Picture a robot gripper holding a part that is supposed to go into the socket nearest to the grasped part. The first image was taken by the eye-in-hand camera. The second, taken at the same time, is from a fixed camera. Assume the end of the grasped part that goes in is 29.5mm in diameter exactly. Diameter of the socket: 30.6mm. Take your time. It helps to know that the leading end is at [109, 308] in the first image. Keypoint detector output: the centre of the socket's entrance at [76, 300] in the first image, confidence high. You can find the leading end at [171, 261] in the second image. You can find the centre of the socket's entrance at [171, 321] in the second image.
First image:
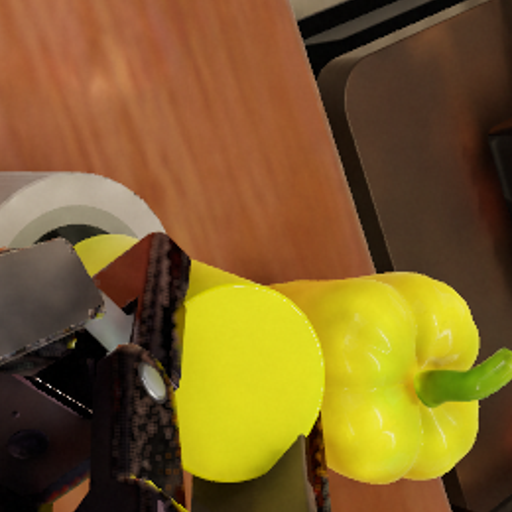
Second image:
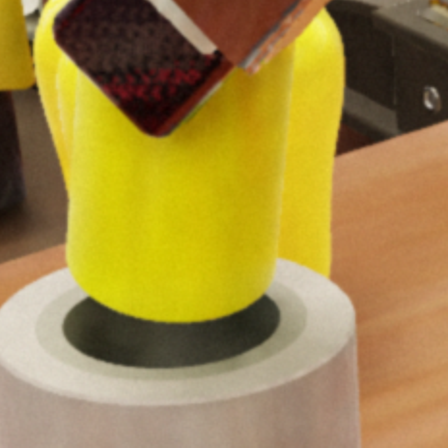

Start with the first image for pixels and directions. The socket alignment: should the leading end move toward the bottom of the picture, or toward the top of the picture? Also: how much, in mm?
up, 0.3 mm
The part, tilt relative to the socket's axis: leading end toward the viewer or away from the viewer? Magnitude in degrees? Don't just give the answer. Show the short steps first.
Leading end at [109, 308]
50 mm back along its center line: [214, 368]
If it were straight, that would be at [274, 342]
The difference has a component of 49.2 px toward the viewer
At about 5.07 px/mm, that's 49.2 / 5.07 = 9.7 mm
Its back end leans asin(9.7 / 50) = 11° that way, so its leading end points away from the viewer
Answer: away, 11°
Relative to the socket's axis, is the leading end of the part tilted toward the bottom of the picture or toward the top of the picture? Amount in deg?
up, 6°
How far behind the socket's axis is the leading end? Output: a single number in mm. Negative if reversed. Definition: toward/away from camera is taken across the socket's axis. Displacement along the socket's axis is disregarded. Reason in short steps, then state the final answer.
The first image: leading end at [109, 308], socket at [76, 300]
The second image: leading end at [171, 261], socket at [171, 321]
Let g be the gap along the axis, d the offset away from the first image's camera, and s the offset downward in the first image
s ≈ 0.3 mm
In the first image it looks 6.6 mm out along the axis: 0.51 g + 0.86 d = 6.6
In the second image it looks 8.3 mm out along the axis: 0.91 g + 0.42 d - 0.01 s = 8.3
Solving: g = 7.7 mm, d = 3.1 mm
Answer: 3.1
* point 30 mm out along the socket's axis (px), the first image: [160, 317]
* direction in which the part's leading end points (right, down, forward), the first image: [-0.30, 0.02, 0.95]
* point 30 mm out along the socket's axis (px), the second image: [159, 121]
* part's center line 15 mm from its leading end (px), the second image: [177, 172]
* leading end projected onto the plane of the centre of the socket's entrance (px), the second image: [173, 311]
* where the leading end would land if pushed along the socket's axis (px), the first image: [89, 304]
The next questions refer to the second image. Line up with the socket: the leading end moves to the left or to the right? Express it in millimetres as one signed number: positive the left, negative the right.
0.4
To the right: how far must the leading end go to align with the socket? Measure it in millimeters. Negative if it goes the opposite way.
-0.4
